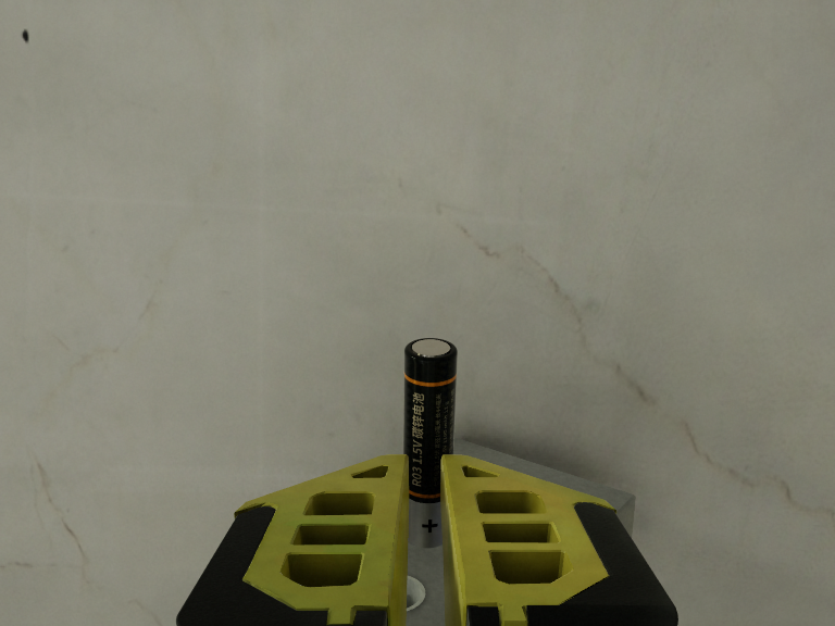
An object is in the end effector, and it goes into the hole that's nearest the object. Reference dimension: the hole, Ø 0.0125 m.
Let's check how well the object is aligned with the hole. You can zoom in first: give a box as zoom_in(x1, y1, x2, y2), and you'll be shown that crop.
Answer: zoom_in(250, 306, 570, 626)
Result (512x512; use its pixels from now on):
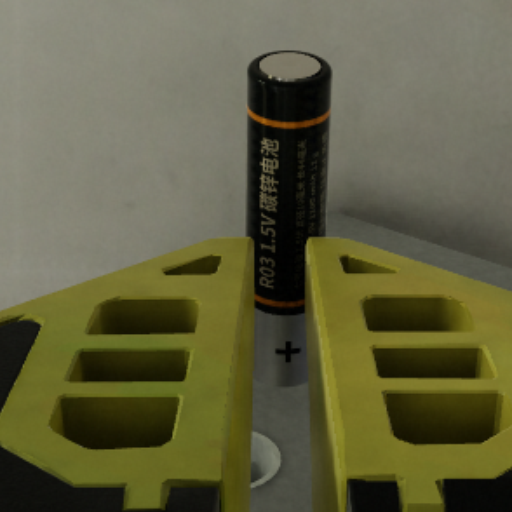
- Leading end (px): (282, 372)
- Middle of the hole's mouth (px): (228, 458)
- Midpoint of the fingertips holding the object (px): (284, 251)
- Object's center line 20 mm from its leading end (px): (285, 242)
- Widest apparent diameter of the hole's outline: 91 px
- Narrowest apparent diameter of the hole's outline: 55 px
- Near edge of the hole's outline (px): (227, 487)
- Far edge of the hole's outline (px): (229, 431)
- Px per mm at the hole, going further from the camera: 4.4
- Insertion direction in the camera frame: [-0.01, 0.95, 0.32]
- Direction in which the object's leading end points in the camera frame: [-0.02, 0.92, 0.40]

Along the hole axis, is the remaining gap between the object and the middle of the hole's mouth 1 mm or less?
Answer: No
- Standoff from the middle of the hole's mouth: 15.7 mm
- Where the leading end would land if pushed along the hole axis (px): (280, 473)
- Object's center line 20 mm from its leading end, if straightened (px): (284, 235)

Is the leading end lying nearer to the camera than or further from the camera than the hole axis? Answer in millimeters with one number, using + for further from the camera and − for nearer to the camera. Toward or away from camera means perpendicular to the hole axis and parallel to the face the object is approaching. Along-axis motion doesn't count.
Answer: -3.3

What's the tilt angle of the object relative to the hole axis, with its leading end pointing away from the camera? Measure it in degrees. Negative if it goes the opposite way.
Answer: 5

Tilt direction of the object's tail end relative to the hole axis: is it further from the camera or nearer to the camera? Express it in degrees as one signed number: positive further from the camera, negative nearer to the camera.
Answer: -5
